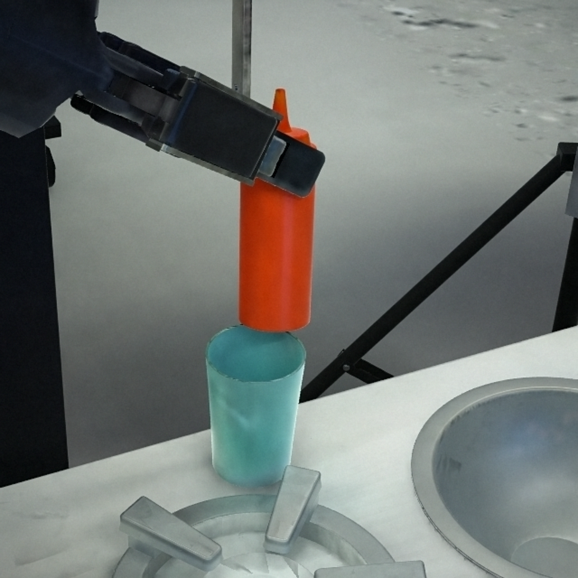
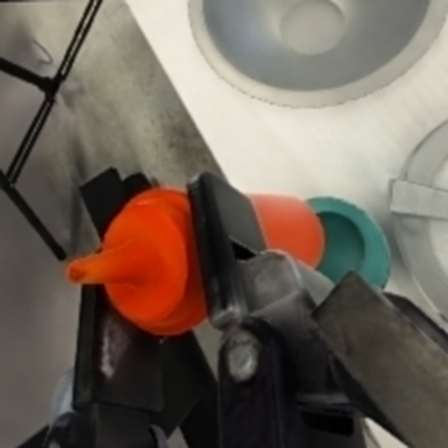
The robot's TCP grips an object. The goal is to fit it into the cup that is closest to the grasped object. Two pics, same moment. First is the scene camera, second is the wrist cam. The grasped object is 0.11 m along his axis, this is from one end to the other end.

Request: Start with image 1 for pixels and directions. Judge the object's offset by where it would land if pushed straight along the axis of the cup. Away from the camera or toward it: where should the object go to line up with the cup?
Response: Toward it

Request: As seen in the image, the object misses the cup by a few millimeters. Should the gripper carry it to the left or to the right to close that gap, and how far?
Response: To the left, 8 mm

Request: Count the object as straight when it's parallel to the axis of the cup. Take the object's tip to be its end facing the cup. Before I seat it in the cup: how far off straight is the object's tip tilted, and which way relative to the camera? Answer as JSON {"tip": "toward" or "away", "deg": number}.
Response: {"tip": "toward", "deg": 15}

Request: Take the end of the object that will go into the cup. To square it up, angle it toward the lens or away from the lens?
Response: Away from the lens

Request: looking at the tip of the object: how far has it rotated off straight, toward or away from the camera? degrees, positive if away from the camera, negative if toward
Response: -15°
